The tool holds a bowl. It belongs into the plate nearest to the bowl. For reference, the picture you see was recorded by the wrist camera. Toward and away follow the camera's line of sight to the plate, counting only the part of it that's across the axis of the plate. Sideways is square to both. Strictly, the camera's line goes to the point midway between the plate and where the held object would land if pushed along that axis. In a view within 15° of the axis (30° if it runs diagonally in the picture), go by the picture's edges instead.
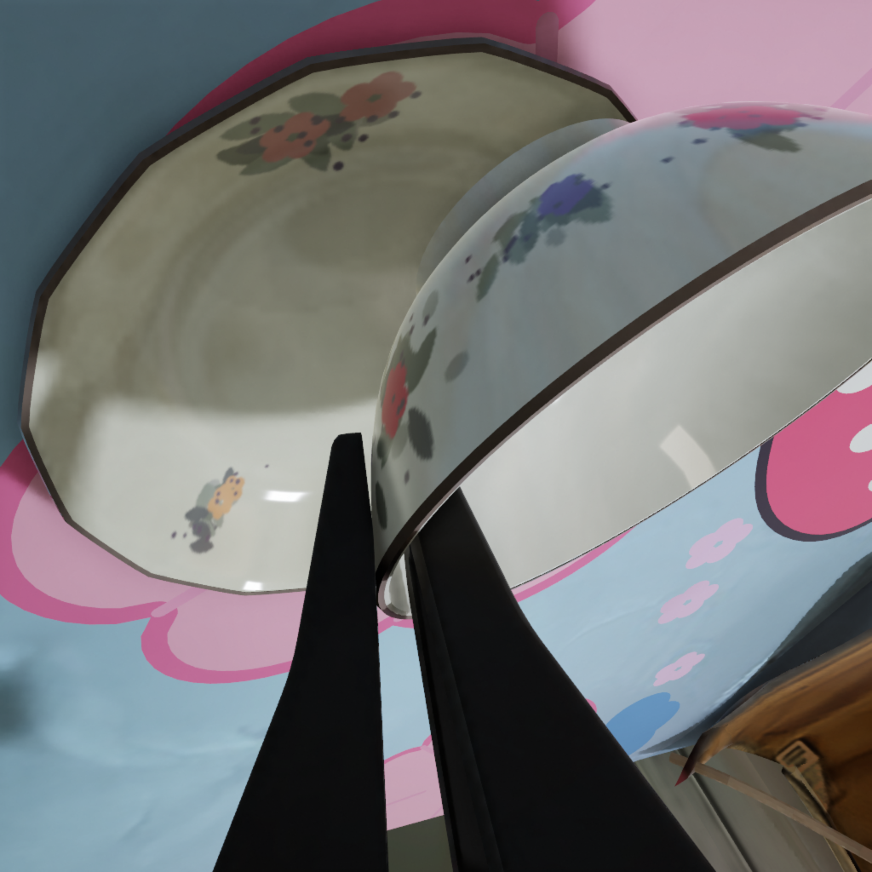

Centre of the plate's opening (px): (393, 390)
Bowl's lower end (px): (534, 233)
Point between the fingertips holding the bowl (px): (378, 444)
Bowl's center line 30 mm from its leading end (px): (654, 393)
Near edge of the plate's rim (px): (180, 151)
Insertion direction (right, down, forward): [-0.39, -0.69, 0.61]
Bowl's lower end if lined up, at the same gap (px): (407, 414)
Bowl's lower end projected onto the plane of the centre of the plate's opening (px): (515, 211)

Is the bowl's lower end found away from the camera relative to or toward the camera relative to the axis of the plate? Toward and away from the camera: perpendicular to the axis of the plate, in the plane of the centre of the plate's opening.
Toward

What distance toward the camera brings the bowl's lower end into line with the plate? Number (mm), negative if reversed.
-17.6

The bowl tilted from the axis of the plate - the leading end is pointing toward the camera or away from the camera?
Toward

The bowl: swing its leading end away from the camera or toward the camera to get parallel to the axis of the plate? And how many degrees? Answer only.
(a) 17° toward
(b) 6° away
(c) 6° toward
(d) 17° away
d
